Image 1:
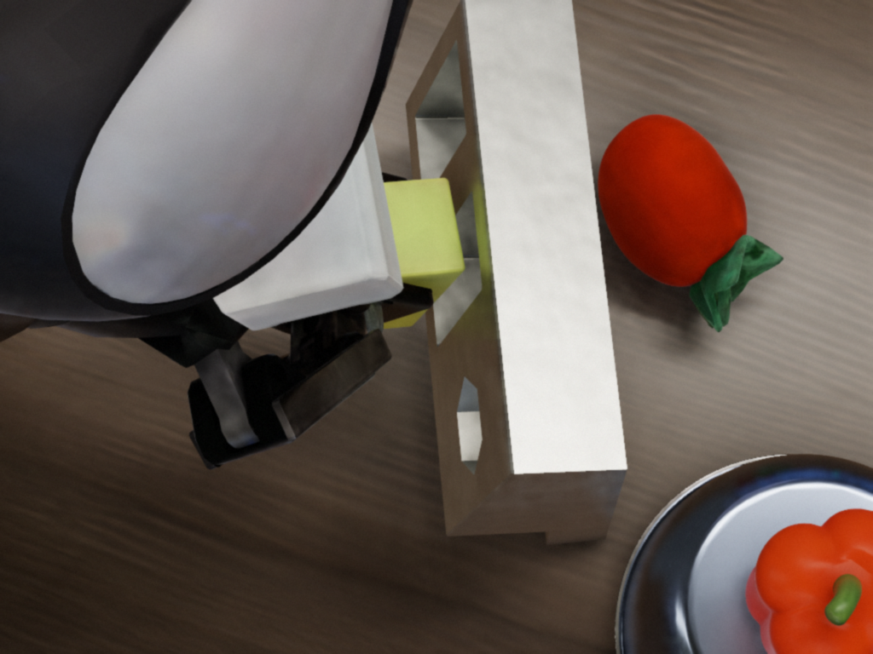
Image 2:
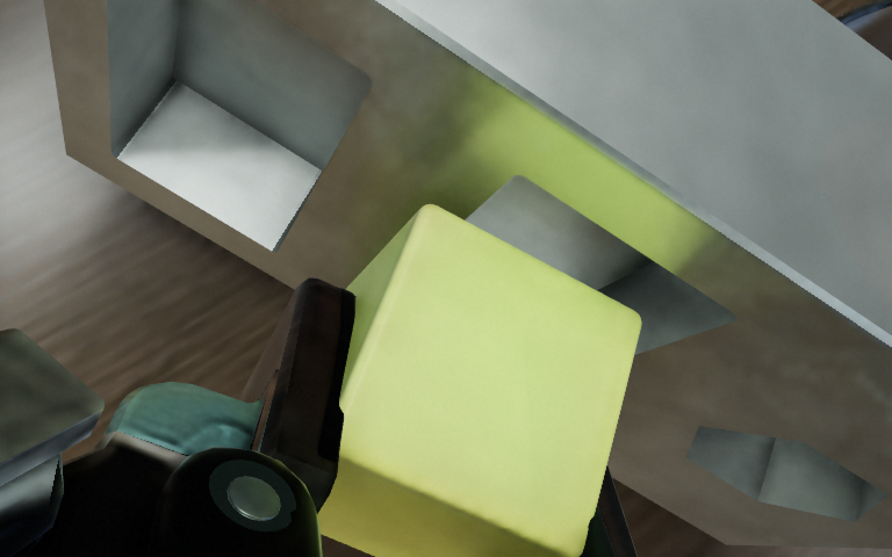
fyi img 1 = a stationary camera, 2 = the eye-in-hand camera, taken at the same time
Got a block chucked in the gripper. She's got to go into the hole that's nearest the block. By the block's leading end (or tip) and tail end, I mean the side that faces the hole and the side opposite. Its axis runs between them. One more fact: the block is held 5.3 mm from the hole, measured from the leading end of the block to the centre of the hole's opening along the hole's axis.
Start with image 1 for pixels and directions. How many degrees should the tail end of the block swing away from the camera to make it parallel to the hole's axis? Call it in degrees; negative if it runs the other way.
+4
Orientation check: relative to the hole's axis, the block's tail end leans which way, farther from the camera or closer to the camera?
closer
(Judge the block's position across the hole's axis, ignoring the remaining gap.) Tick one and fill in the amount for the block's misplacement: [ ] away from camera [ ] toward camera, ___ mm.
Away from camera, 7.7 mm
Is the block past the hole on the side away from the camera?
Yes
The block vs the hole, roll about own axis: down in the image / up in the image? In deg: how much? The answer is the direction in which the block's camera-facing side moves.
1° down
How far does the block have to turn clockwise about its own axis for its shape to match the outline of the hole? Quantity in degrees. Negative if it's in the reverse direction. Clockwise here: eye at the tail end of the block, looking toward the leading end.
-1
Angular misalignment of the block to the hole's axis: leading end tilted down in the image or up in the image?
up
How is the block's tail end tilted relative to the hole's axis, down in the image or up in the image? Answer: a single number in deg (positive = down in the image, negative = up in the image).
+4
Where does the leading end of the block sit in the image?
[431, 254]
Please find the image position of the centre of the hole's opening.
[454, 271]
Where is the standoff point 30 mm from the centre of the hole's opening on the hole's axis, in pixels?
[357, 273]
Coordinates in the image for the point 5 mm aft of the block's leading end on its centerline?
[415, 255]
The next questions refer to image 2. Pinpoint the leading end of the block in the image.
[441, 324]
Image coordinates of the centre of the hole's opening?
[515, 312]
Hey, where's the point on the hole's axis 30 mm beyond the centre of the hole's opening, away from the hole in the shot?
[425, 506]
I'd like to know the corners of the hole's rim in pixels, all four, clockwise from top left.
[367, 308], [517, 172], [741, 318], [514, 396]
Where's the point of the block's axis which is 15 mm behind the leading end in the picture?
[406, 419]
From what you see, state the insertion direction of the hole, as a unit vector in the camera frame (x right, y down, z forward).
[0.42, -0.81, 0.41]
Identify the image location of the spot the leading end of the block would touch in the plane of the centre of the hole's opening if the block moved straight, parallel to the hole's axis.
[456, 294]
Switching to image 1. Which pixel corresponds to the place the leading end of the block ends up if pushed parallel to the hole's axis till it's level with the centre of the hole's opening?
[447, 253]
